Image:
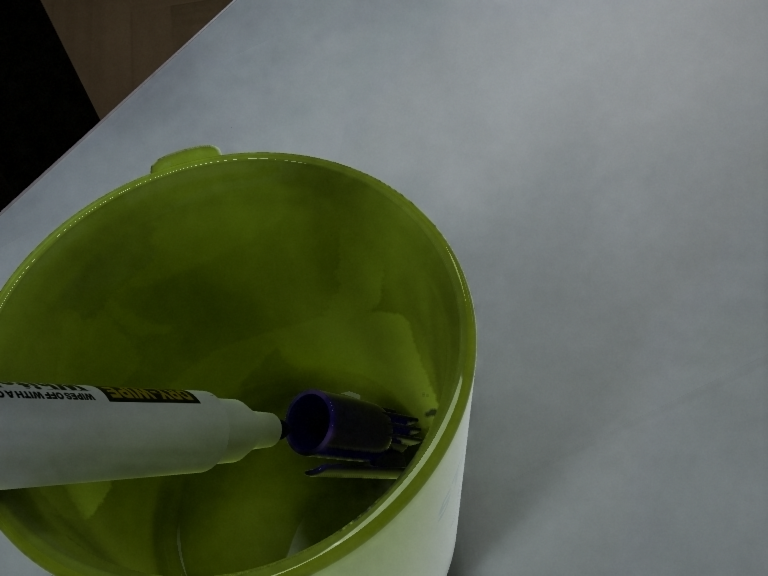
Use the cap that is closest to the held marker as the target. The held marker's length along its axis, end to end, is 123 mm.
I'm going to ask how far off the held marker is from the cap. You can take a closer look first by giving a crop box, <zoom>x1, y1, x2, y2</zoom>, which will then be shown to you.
<zoom>220, 320, 400, 500</zoom>
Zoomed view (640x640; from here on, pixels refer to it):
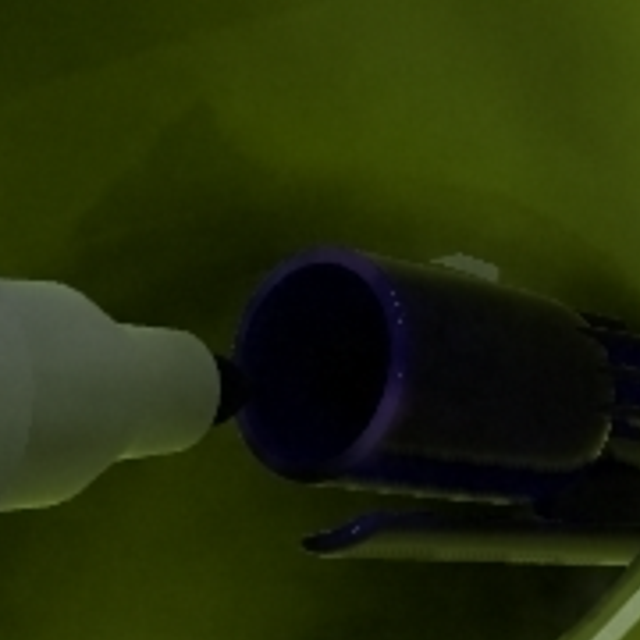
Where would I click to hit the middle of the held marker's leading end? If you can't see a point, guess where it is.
(246, 389)
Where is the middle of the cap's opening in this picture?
(313, 362)
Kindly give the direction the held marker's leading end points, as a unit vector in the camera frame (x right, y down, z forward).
[0.48, 0.16, 0.86]
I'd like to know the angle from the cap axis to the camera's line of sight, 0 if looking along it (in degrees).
42
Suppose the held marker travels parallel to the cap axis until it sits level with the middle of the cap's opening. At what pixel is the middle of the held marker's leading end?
(330, 401)
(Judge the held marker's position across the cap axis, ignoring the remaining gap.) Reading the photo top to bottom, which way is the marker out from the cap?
Toward the bottom
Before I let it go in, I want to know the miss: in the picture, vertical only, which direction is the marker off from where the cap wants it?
Down
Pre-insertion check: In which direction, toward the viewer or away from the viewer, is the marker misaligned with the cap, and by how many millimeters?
Toward the viewer, 2 mm
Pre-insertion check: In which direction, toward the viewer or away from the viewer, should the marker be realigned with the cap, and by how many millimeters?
Away from the viewer, 2 mm
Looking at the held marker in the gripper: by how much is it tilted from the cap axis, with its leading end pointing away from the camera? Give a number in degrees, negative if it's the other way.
+8
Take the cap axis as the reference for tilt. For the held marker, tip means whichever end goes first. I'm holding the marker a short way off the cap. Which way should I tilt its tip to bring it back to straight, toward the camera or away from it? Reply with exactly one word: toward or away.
toward
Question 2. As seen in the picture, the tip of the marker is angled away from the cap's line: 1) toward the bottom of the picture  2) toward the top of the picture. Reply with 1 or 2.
2
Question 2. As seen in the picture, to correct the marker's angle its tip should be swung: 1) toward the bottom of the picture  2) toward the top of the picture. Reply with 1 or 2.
1
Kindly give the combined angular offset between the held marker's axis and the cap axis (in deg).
10
